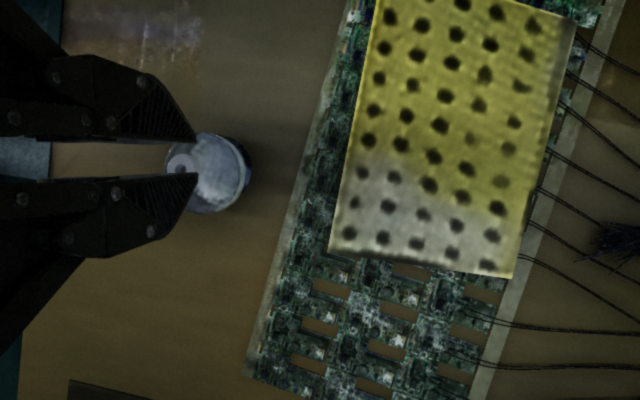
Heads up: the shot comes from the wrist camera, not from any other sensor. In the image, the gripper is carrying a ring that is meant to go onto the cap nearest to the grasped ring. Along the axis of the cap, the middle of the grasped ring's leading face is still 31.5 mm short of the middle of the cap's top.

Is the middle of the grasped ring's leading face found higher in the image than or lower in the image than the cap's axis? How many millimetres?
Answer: 1.1 mm higher
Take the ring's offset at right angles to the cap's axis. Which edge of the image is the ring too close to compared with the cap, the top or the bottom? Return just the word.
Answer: top
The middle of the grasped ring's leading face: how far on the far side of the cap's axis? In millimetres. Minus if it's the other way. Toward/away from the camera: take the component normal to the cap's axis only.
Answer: -7.5
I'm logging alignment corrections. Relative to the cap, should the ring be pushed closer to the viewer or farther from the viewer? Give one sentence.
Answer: It should be pushed farther from the viewer.
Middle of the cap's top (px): x=200, y=173
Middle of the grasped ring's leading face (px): x=186, y=171
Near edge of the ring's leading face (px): x=201, y=171
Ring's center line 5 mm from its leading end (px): x=180, y=170
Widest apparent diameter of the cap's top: 83 px
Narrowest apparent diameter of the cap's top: 77 px
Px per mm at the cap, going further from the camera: 1.7
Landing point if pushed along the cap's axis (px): x=213, y=171
